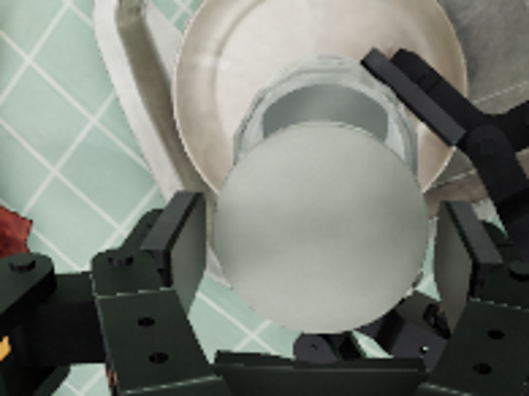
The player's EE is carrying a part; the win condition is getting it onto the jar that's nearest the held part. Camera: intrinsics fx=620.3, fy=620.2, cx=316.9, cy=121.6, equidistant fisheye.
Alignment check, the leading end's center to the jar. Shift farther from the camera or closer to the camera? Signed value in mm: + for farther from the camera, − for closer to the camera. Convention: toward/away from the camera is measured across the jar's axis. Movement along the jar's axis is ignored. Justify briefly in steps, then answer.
Leading end at [327, 227], jar at [325, 162]
Gap along the axis ≈ 7.4 mm
Pushed straight on, it lands at [327, 216]
Its miss has a component of 54.4 px farther from the camera
Scale that way ≈ 3.52 px/mm
Offset = 54.4 / 3.52 = 15.5 mm
So: -15.5

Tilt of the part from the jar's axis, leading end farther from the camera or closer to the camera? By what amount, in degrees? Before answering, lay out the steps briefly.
If it were straight, the part would be seen about 23° from end-on
It's seen about 13° from end-on
Its tail end leans 23 - 13 = 10° closer to the camera, so its leading end points farther from the camera
So: farther, 10°

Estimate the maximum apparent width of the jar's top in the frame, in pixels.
172 px

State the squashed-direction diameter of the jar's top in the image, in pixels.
163 px

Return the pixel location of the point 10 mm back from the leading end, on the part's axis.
[328, 236]

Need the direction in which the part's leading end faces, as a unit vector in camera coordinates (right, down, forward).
[0.01, -0.05, 1.00]

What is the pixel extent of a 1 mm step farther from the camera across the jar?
3.6

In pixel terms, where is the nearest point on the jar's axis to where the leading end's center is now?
[326, 171]
